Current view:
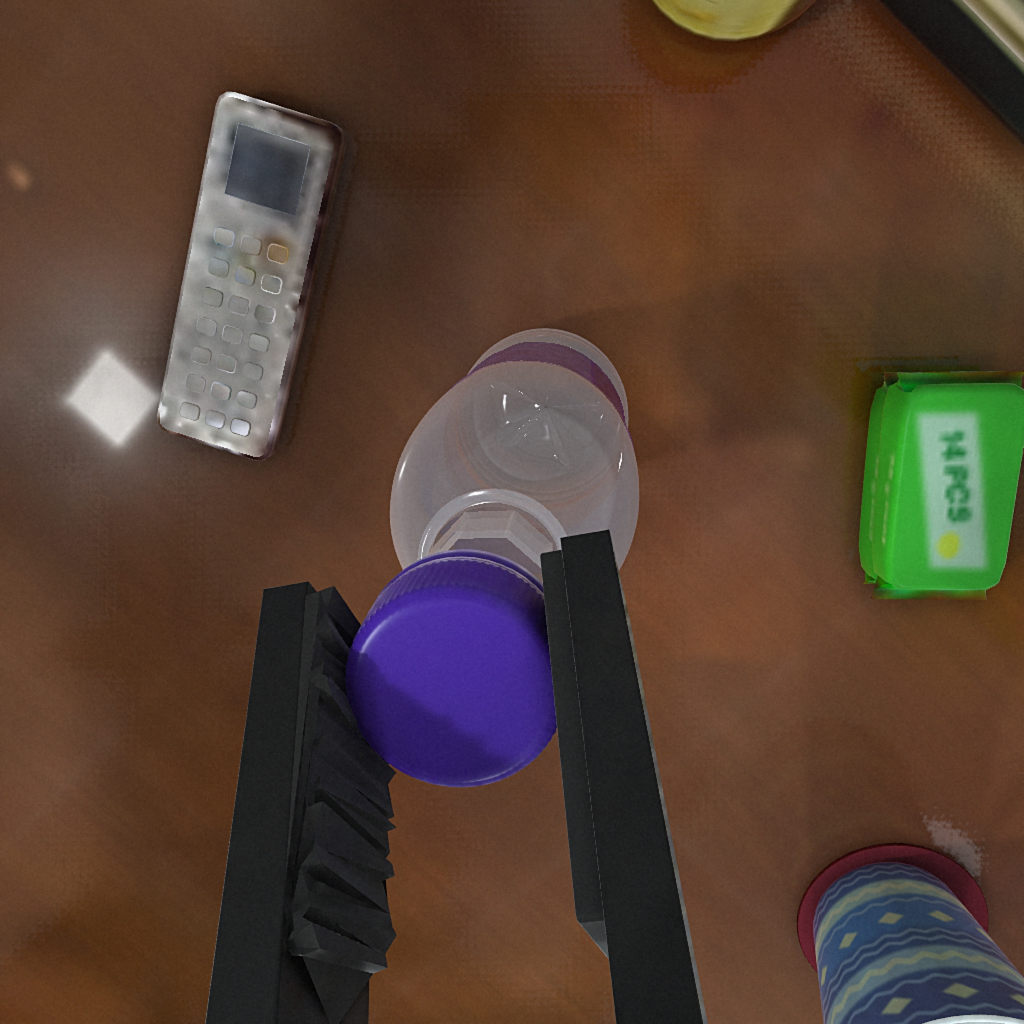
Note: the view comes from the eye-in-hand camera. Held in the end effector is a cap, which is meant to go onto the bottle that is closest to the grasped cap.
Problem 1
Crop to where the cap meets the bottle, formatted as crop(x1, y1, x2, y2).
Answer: crop(310, 500, 640, 830)
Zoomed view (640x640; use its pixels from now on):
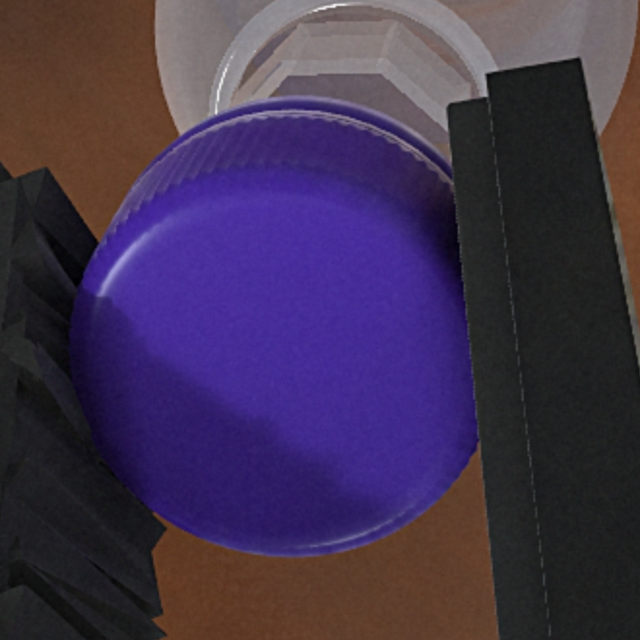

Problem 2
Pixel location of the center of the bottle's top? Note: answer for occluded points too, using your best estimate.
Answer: [340, 179]

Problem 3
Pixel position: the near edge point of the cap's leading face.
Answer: [362, 102]

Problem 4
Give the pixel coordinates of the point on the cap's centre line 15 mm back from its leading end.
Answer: [280, 366]

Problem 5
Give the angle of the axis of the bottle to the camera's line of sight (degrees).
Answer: 21.4°

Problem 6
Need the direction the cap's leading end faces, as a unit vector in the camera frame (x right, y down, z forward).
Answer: [0.07, -0.28, 0.96]

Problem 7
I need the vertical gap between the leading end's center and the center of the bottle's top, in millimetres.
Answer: 27.5 mm

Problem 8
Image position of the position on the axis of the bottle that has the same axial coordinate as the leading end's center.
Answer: [301, 303]

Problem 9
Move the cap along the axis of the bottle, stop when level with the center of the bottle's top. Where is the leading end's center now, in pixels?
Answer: [345, 156]

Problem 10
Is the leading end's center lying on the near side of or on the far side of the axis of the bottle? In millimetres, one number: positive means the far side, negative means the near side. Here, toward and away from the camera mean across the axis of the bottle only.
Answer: -2.3

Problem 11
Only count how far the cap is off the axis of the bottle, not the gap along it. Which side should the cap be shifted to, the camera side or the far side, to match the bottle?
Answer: The far side, 2.3 mm.

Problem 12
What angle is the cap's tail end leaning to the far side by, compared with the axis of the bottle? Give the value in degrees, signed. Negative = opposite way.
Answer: 0.6

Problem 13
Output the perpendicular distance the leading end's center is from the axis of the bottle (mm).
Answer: 2.3 mm
